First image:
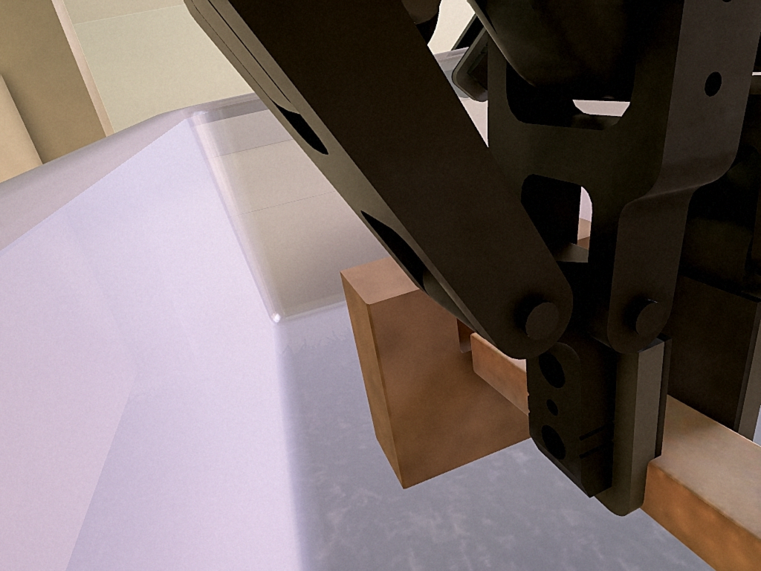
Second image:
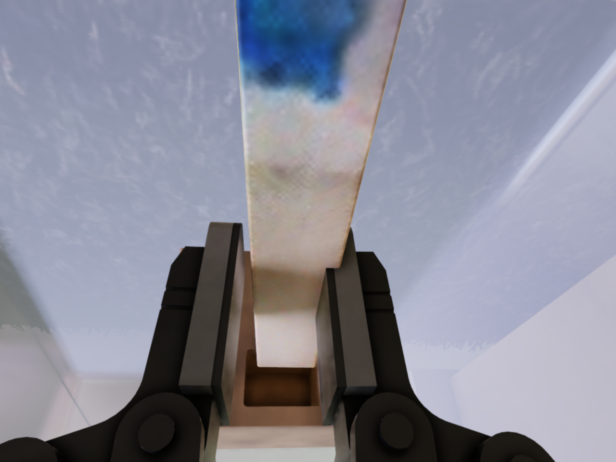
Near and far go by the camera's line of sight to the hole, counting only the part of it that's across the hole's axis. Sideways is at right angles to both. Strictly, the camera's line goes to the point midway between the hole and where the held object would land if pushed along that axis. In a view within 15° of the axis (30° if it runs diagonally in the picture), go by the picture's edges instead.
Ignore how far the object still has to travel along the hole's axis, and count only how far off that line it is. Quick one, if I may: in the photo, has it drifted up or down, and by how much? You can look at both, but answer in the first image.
Down, 5.7 mm
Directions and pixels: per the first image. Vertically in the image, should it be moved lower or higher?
Higher
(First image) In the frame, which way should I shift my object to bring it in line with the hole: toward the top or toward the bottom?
top
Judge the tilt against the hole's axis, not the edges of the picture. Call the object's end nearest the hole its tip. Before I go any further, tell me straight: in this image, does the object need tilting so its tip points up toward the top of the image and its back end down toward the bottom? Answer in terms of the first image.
Yes
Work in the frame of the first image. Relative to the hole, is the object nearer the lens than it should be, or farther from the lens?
Farther
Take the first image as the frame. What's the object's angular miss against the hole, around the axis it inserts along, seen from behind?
2 degrees clockwise
